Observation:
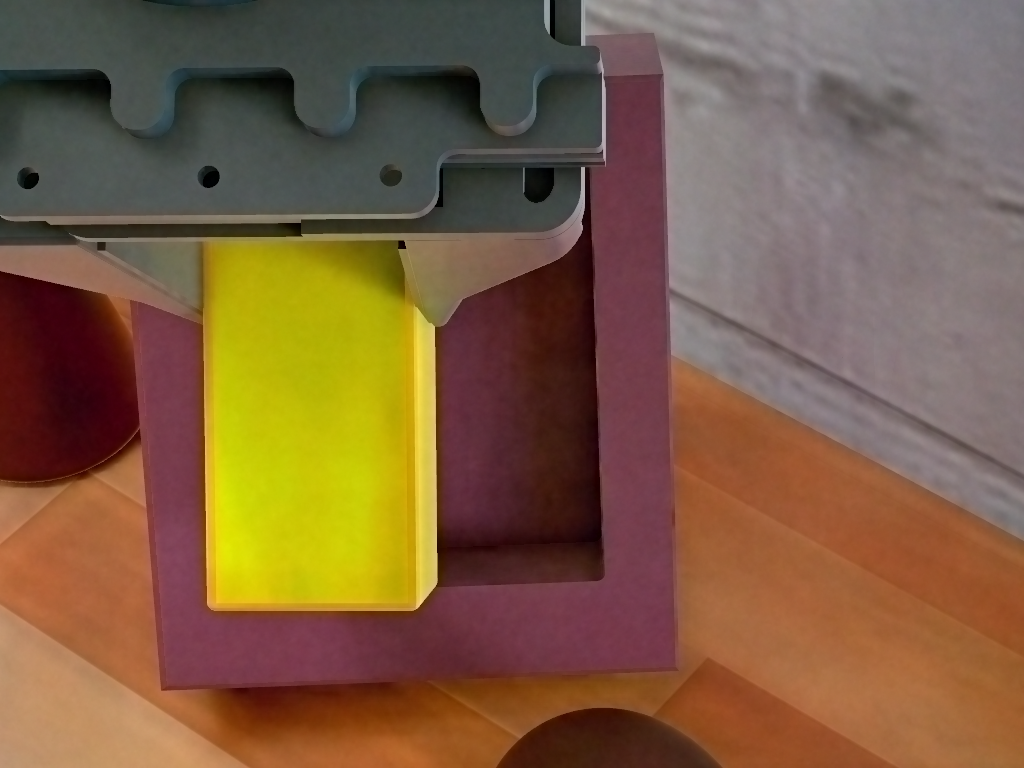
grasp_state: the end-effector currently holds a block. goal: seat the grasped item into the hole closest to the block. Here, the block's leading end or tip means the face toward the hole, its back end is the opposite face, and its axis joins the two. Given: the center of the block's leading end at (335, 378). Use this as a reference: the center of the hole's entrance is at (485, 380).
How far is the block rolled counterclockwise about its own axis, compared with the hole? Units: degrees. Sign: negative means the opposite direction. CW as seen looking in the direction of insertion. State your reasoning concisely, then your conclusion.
Across its leading end, its midline runs from (333, 167) to (337, 587)
Matched to the hole, that would run from (328, 167) to (342, 587)
So it's rolled about 1° clockwise
Answer: -1
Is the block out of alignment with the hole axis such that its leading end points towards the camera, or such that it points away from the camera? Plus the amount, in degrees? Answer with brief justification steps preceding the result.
Leading end at (335, 378)
20 mm back along its center line: (317, 385)
If it were straight, that would be at (328, 422)
The difference has a component of 34.2 px towards the camera
At about 6.98 px/mm, that's 34.2 / 6.98 = 4.9 mm
Its back end leans asin(4.9 / 20) = 14° that way, so its leading end points away from the camera
Answer: 14° away
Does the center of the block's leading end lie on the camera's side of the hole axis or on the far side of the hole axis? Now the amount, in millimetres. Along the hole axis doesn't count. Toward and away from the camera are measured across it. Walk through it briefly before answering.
Leading end at (335, 378), hole at (485, 380)
Gap along the axis ≈ 10.6 mm
Pushed straight in, it lands at (339, 356)
Its miss has a component of 10.1 px towards the camera
Scale that way ≈ 6.55 px/mm
Offset = 10.1 / 6.55 = 1.5 mm
Answer: 1.5 mm to the camera's side
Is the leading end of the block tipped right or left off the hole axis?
right
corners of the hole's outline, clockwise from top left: (360, 171), (591, 161), (605, 580), (383, 589)
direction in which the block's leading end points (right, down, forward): [0.07, -0.05, 1.00]
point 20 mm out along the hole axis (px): (484, 423)
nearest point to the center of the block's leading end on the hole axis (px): (485, 402)
